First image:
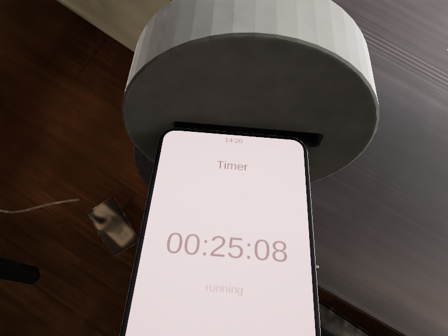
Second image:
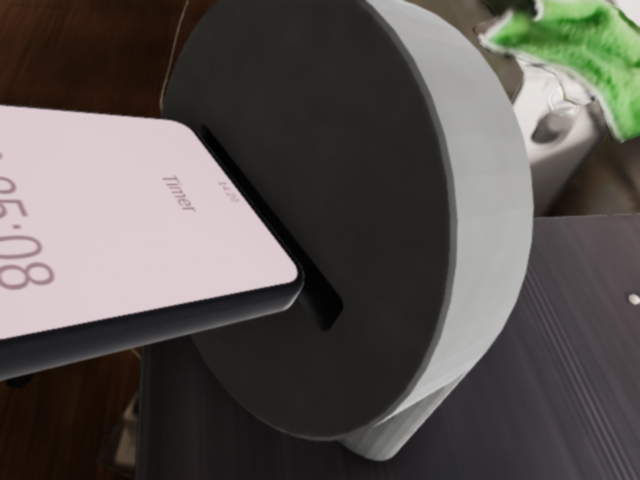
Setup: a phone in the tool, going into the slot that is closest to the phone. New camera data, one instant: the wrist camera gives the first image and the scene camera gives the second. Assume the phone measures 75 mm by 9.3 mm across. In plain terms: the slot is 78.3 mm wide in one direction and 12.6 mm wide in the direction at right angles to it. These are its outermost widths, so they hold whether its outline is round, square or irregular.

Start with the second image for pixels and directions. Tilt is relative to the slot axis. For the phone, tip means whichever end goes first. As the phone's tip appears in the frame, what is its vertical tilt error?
Tip tilted down
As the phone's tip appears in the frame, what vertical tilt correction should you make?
Tip tilted up
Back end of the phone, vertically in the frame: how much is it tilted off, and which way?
2°, up
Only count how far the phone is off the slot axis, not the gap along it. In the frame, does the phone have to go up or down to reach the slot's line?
It has to go down in the frame.
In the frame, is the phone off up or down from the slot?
up
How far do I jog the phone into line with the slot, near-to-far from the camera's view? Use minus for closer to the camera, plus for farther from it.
-5.3 mm
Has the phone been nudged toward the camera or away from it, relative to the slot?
Away from it
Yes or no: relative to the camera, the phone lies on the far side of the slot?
Yes
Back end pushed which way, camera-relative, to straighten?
Away from the camera.
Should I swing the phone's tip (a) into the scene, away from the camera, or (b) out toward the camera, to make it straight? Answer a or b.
b
